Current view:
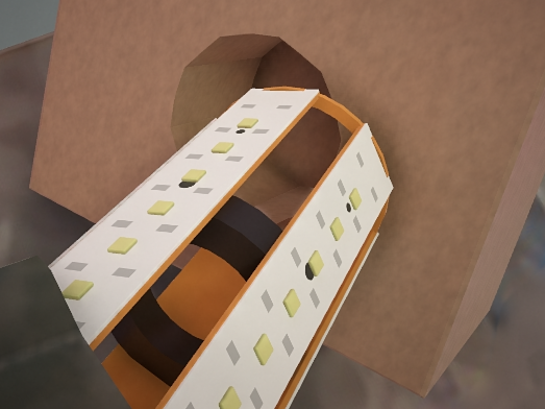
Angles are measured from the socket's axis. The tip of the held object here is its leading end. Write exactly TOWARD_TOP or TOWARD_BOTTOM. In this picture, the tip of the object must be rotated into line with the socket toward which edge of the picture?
TOWARD_BOTTOM
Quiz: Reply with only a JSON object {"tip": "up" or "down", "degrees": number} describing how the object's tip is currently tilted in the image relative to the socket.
{"tip": "up", "degrees": 15}
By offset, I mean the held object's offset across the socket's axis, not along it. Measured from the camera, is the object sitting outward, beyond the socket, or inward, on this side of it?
Inward
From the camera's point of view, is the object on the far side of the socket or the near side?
The near side
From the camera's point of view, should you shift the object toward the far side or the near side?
The far side
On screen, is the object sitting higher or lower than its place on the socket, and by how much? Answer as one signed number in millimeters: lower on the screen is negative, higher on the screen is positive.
-12 mm
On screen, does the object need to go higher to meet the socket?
Yes
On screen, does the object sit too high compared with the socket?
No
